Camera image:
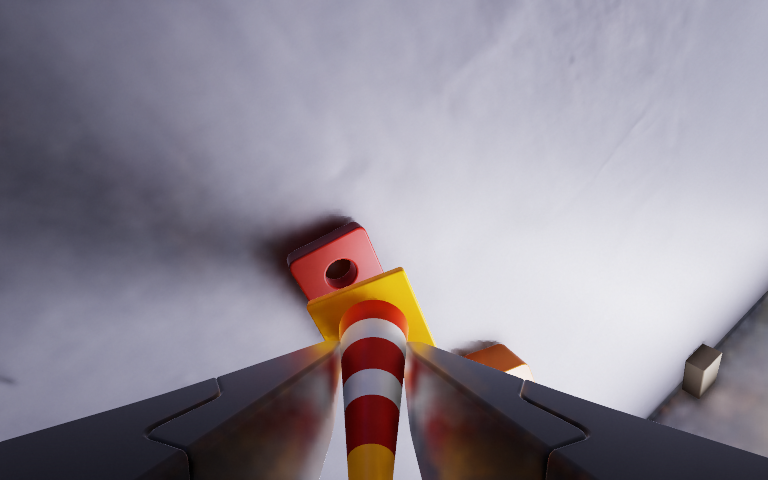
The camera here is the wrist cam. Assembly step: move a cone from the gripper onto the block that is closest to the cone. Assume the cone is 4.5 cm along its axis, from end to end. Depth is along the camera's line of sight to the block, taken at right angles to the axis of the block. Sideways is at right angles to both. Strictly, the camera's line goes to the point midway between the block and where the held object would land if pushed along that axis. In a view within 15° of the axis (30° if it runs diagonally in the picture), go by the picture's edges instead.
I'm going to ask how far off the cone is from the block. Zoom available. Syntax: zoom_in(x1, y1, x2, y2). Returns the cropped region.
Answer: zoom_in(220, 130, 570, 480)
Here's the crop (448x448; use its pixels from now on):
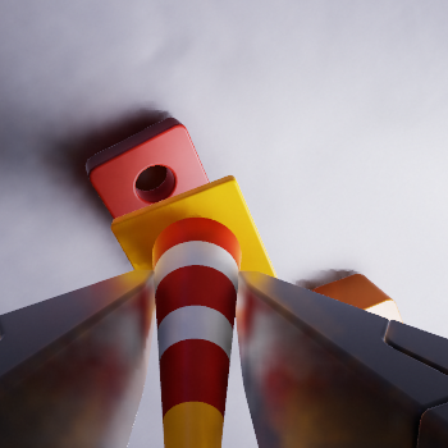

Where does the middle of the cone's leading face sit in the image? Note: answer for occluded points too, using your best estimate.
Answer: (197, 248)

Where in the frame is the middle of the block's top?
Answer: (171, 214)

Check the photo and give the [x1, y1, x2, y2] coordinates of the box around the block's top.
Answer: [84, 120, 238, 293]

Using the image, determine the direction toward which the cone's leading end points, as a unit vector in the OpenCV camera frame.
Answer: [-0.02, -0.32, 0.95]

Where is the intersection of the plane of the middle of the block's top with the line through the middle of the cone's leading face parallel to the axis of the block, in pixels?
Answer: (174, 213)

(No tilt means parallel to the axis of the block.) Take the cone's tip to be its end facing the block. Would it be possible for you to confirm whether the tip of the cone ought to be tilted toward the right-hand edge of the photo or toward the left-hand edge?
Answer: It ought to be tilted toward the left-hand edge.

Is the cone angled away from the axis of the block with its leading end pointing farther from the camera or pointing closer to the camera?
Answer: Farther

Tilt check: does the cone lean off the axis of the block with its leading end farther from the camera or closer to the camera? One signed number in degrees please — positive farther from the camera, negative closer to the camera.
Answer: 12

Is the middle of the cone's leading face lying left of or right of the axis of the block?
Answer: Right

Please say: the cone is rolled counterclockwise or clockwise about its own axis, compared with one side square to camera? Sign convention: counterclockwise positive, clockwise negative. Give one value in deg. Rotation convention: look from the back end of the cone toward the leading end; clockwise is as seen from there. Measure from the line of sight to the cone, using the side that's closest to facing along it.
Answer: 24

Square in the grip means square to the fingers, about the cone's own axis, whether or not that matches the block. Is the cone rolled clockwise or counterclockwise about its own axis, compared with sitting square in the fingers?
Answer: Counterclockwise
